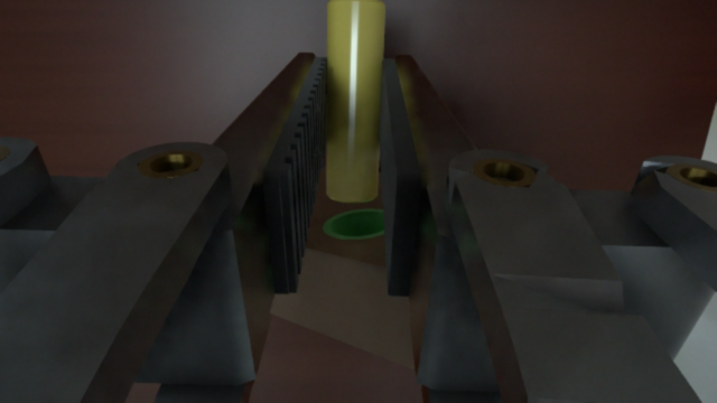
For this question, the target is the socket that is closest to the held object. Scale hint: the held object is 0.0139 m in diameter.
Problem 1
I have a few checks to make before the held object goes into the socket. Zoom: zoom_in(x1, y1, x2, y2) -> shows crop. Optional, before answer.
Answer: zoom_in(210, 0, 550, 340)
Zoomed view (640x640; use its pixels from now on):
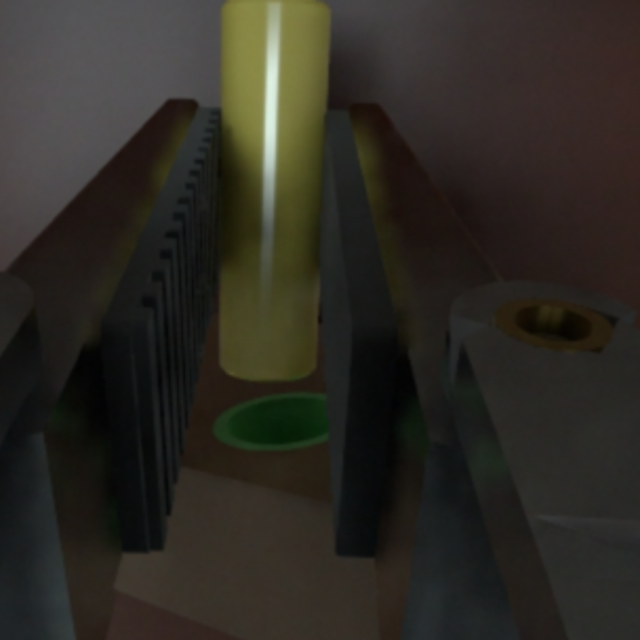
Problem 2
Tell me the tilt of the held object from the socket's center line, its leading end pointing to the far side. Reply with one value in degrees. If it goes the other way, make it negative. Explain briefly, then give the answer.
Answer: If it were straight, the held object would be seen about 70° from end-on
It's seen about 72° from end-on
Its back end leans 72 - 70 = 2° to the far side, so its leading end points to the near side
Answer: -2
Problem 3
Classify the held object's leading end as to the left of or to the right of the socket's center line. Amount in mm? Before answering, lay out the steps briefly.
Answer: Leading end at (267, 377), socket at (284, 419)
Gap along the axis ≈ 6.8 mm
Pushed straight in, it lands at (272, 419)
Its miss has a component of 11.9 px left
Scale that way ≈ 6.73 px/mm
Offset = 11.9 / 6.73 = 1.8 mm
Answer: 1.8 mm left
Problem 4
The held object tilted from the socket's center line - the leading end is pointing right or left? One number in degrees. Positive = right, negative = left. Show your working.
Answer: Leading end at (267, 377)
30 mm back along its center line: (272, 165)
If it were straight, that would be at (242, 167)
The difference has a component of 30.2 px right
At about 7.46 px/mm, that's 30.2 / 7.46 = 4.0 mm
Its back end leans asin(4.0 / 30) = 8° that way, so its leading end points left
Answer: -8
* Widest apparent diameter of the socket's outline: 117 px
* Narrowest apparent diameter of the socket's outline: 45 px
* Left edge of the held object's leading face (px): (223, 376)
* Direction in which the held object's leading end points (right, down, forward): [-0.03, 0.95, 0.31]
